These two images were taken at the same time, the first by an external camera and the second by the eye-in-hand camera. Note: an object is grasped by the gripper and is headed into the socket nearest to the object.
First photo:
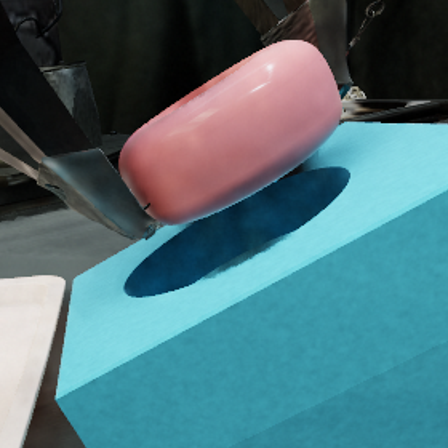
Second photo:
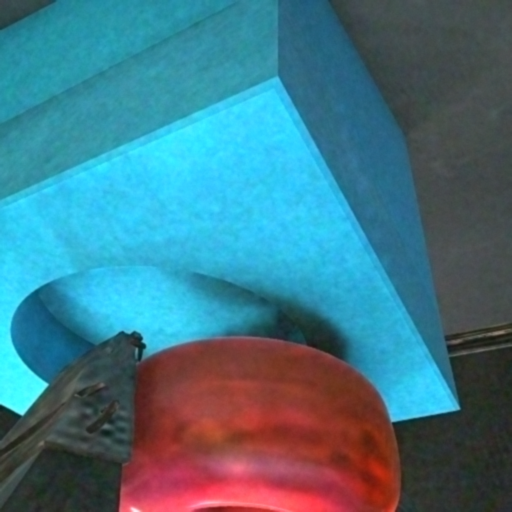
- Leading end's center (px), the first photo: (247, 177)
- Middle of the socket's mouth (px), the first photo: (228, 230)
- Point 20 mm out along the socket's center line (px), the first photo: (192, 162)
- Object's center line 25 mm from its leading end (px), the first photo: (203, 96)
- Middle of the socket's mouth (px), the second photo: (162, 358)
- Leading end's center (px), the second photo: (248, 398)
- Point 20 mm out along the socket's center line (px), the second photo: (148, 450)
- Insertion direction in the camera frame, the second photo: [0.03, -0.76, 0.65]
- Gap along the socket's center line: 6.9 mm
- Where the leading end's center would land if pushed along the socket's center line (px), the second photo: (249, 369)
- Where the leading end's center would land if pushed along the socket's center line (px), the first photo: (258, 199)
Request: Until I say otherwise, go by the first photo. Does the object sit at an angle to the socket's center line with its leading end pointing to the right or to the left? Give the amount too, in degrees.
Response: Right, 1.5°
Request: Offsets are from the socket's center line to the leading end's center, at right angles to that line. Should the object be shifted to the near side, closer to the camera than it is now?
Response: Yes
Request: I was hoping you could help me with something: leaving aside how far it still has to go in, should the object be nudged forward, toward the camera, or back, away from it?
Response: forward
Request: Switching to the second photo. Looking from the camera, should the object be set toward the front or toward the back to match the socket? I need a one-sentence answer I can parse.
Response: It should be set toward the front.
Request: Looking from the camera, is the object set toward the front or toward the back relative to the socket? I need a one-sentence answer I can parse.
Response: It is set toward the back.
